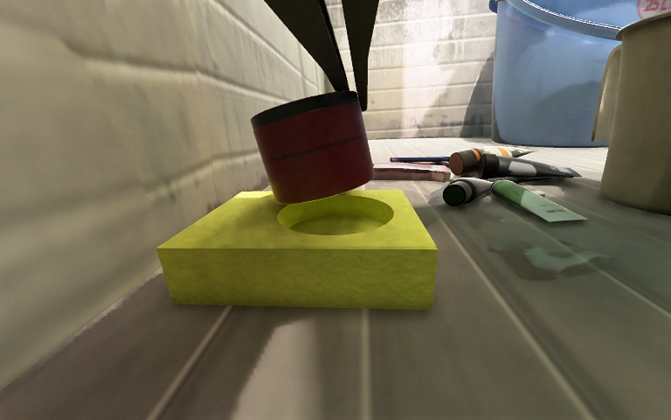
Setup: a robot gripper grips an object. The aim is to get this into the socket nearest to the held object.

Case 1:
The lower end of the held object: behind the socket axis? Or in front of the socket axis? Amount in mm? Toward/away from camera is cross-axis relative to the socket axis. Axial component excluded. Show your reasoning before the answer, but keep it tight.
Leading end at (325, 187), socket at (335, 211)
Gap along the axis ≈ 9.4 mm
Pushed straight in, it lands at (326, 201)
Its miss has a component of 9.8 px away from the viewer
Scale that way ≈ 0.5 px/mm
Offset = 9.8 / 0.5 = 19.6 mm
Answer: 19.6 mm behind
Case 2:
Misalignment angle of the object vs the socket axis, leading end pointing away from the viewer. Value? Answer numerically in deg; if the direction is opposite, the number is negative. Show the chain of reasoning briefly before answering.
If it were straight, the object would be seen about 75° from end-on
It's seen about 80° from end-on
Its rear end leans 80 - 75 = 5° away from the viewer, so its leading end points toward the viewer
Answer: -5
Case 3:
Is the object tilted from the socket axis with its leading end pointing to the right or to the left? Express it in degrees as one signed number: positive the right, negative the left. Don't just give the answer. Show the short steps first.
Leading end at (325, 187)
50 mm back along its center line: (304, 108)
If it were straight, that would be at (321, 105)
The difference has a component of 17.5 px to the left
At about 1.68 px/mm, that's 17.5 / 1.68 = 10.4 mm
Its rear end leans asin(10.4 / 50) = 12° that way, so its leading end points to the right
Answer: 12
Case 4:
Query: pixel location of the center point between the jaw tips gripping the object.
(357, 109)
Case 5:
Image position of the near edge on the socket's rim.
(337, 235)
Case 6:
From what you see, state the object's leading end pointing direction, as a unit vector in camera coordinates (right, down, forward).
[0.24, 0.94, 0.26]
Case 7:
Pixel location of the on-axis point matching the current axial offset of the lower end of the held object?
(334, 196)
